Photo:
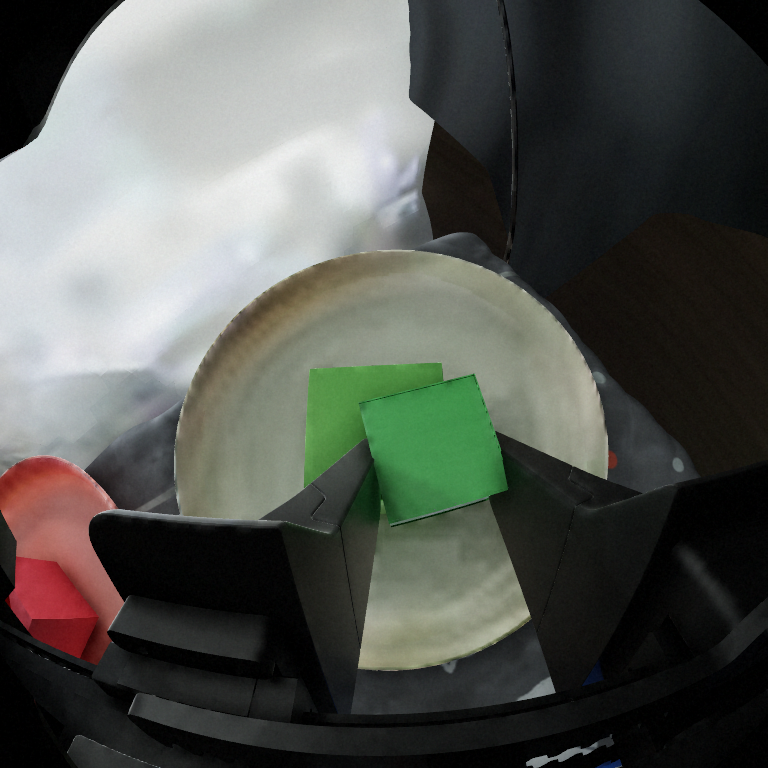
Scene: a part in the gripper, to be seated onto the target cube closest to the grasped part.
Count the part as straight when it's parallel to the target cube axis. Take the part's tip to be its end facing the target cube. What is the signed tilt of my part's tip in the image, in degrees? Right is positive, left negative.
-3°

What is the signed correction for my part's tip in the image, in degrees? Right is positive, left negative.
3°

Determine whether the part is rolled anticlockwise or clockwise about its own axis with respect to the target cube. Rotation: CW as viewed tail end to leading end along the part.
anticlockwise

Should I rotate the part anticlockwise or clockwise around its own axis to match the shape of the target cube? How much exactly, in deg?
clockwise, 13°

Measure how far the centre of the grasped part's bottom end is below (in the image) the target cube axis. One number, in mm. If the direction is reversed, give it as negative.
15

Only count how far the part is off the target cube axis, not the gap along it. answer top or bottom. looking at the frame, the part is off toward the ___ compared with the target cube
bottom

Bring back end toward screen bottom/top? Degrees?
Toward screen top, 2°

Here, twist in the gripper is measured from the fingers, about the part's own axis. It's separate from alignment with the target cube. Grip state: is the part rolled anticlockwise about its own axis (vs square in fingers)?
yes
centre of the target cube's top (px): (375, 429)
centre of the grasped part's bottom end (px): (426, 467)
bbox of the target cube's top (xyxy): [302, 361, 452, 501]
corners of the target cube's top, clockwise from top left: (309, 368), (442, 361), (452, 498), (302, 501)
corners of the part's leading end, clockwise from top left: (367, 434), (458, 410), (486, 500), (391, 527)
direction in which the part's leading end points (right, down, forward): [0.03, 0.38, 0.92]
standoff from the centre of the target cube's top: 5 mm
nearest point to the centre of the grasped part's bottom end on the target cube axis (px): (373, 424)
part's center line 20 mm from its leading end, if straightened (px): (428, 452)
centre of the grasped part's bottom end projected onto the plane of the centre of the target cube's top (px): (426, 471)
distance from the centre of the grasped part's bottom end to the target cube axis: 23 mm
